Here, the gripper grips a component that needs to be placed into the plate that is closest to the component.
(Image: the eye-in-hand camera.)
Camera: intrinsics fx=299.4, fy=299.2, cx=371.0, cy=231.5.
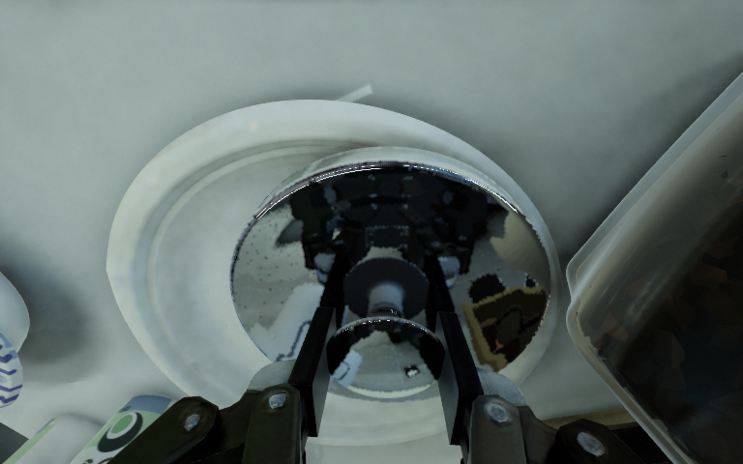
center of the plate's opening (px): [334, 335]
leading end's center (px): [385, 289]
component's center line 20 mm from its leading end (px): [385, 323]
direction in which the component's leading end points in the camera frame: [0.05, -0.51, 0.86]
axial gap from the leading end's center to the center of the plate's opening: 3.1 mm
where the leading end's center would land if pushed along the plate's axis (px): [385, 285]
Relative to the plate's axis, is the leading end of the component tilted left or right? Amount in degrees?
0 degrees
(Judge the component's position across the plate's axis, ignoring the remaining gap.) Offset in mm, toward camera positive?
37.3 mm
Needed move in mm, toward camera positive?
-37.3 mm
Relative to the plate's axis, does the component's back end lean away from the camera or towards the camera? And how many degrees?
1 degree away
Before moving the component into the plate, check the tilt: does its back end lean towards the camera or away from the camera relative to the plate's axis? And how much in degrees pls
1 degree away
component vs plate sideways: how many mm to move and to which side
22.2 mm, left
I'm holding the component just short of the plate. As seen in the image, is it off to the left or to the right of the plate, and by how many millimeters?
To the right, 22.2 mm
